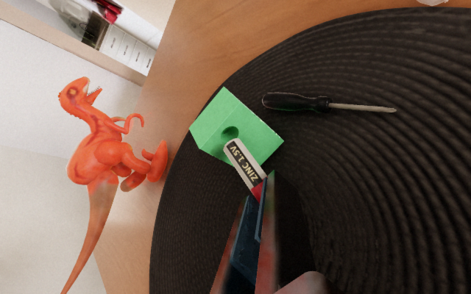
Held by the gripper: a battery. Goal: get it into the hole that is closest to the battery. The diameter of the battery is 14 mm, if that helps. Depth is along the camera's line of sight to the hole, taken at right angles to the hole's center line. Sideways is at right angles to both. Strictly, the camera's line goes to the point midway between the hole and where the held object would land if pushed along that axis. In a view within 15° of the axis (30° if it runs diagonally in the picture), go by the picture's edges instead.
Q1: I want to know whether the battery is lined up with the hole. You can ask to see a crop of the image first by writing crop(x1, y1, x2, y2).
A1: crop(170, 100, 270, 200)
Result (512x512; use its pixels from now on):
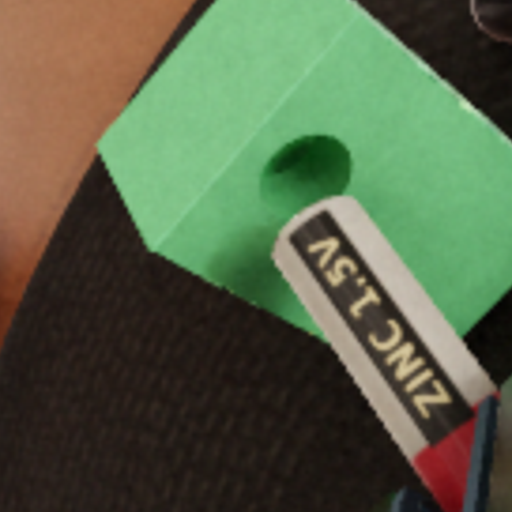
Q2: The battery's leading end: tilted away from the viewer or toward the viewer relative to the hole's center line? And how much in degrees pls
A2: 19 degrees toward
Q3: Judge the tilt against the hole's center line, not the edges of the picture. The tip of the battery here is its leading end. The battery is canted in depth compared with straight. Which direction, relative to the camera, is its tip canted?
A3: Toward the camera
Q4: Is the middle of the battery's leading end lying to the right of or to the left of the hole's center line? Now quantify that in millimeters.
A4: 3.3 mm left
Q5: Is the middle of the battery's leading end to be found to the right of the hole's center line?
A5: No
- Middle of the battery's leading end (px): (312, 226)
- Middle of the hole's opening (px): (306, 178)
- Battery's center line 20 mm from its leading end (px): (391, 337)
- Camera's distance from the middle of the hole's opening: 15.7 cm
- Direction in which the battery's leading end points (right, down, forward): [-0.52, -0.73, 0.44]
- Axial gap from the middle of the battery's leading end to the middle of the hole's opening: 10.2 mm
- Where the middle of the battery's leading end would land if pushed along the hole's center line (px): (284, 186)
